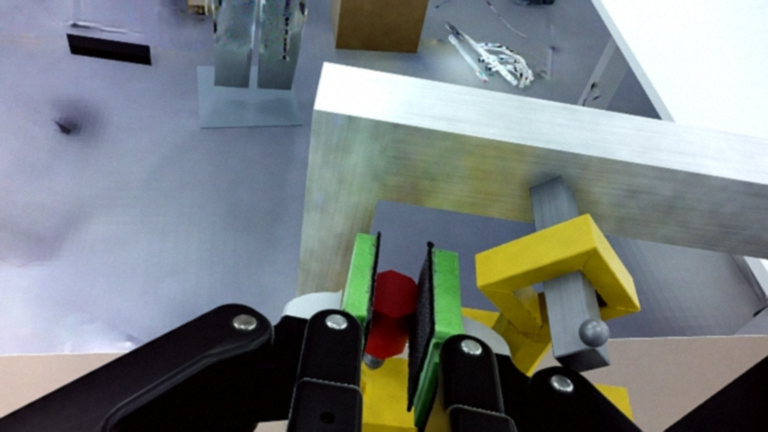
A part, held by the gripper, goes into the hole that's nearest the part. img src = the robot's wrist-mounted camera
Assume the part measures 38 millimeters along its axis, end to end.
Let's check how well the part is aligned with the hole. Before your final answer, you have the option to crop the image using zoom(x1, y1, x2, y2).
zoom(310, 300, 430, 420)
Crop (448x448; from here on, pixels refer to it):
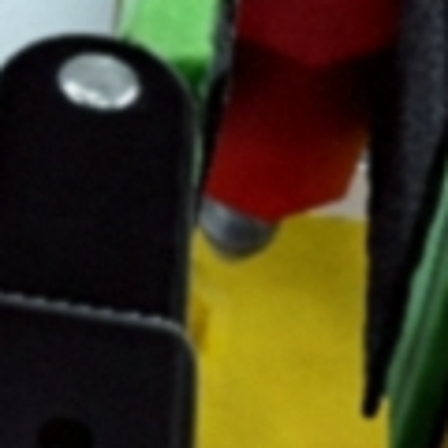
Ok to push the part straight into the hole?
No. Swing the part's top 4° to the near side, pivoting on its bottom. Move the part 4.0 mm left and 4.1 mm to the near side. Then slide it straight in.
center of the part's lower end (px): [230, 245]
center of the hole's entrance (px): [160, 316]
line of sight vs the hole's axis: 26°
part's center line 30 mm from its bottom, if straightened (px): [288, 61]
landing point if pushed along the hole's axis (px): [217, 289]
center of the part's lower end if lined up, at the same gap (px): [172, 273]
